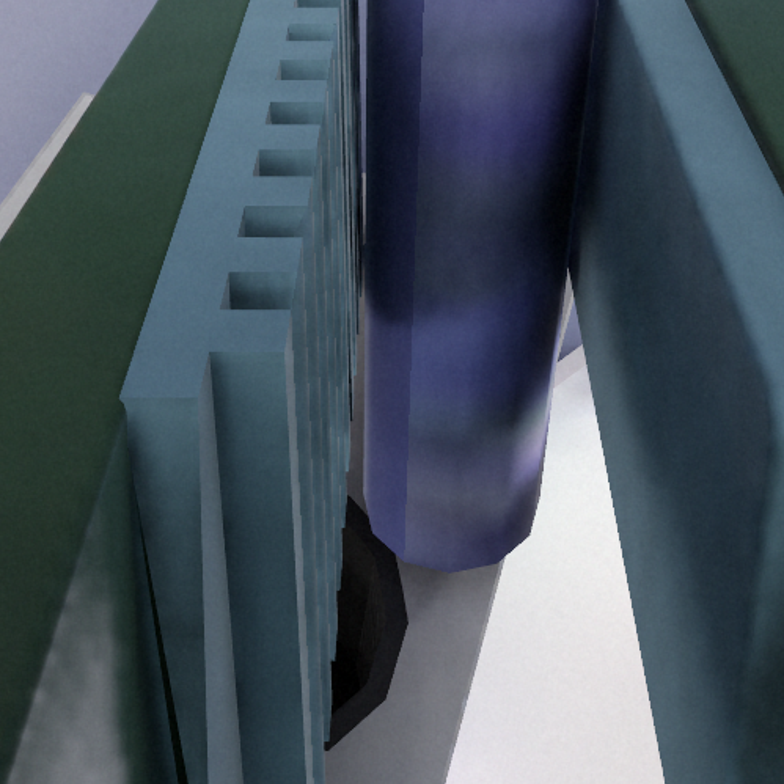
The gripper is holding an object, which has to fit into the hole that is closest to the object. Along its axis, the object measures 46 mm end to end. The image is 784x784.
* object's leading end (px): (451, 505)
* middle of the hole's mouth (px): (271, 608)
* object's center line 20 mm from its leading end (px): (462, 287)
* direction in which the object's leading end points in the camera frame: [-0.02, 0.83, 0.56]
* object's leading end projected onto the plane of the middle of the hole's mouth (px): (433, 580)
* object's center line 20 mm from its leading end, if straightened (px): (493, 325)
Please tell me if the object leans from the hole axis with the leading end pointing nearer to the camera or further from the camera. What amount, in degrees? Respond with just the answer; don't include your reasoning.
8° nearer
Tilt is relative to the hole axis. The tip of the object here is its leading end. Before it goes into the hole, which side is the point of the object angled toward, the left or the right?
It's angled toward the right.
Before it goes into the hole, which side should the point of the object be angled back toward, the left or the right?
It should be angled back toward the left.
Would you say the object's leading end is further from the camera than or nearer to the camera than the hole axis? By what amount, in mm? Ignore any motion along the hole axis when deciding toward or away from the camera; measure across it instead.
4.2 mm further
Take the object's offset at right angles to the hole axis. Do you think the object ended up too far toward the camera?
No
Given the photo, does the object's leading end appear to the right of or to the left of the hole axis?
right
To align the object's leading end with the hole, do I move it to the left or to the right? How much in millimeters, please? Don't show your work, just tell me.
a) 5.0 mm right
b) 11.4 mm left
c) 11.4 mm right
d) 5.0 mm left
b
